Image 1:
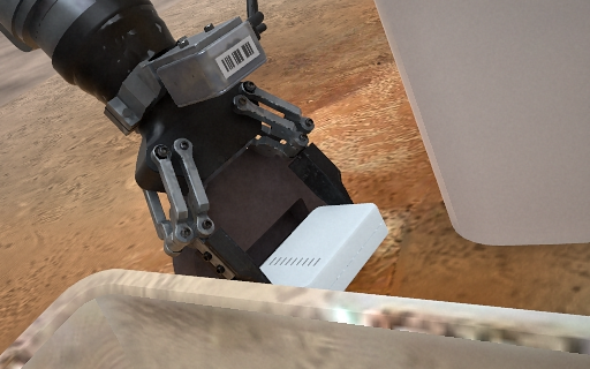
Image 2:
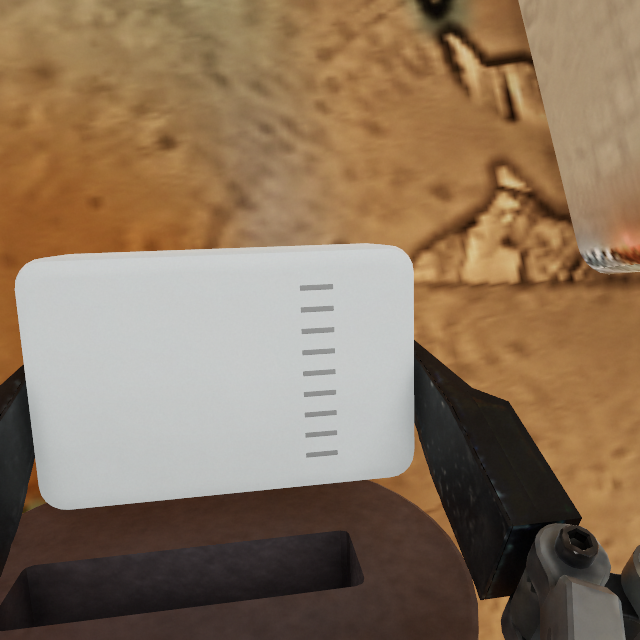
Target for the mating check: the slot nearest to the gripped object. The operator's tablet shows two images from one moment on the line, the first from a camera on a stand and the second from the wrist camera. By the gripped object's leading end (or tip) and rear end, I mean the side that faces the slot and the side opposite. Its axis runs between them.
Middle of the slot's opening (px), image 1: (274, 244)
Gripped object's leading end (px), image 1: (289, 256)
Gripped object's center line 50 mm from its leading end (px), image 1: (350, 256)
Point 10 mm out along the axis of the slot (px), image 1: (285, 244)
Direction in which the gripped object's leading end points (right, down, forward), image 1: [-0.71, 0.07, 0.70]
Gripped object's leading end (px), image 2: (236, 475)
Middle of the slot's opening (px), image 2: (188, 575)
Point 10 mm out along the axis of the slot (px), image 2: (184, 536)
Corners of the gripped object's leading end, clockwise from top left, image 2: (77, 471), (382, 443), (408, 479), (49, 515)
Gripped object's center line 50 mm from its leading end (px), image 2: (224, 258)
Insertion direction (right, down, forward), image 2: [0.04, 0.98, 0.17]
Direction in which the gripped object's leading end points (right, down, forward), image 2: [0.03, 0.99, 0.16]
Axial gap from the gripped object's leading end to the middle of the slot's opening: 23.9 mm
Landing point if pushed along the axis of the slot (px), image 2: (243, 568)
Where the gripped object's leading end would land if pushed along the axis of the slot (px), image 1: (263, 256)

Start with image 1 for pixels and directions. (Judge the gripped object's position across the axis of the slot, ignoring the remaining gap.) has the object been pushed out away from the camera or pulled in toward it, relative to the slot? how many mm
pulled in toward the camera, 10.4 mm

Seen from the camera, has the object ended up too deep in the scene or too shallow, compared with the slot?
Too shallow

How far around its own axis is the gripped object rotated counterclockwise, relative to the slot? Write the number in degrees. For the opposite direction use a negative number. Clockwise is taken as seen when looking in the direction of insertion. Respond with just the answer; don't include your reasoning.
1

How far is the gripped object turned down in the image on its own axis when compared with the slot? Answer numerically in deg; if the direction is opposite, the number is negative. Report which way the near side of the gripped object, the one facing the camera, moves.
1

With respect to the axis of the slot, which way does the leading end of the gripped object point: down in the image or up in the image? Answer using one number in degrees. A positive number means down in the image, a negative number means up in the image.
-1

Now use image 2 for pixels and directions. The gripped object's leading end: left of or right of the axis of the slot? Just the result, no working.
Right

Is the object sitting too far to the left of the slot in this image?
No
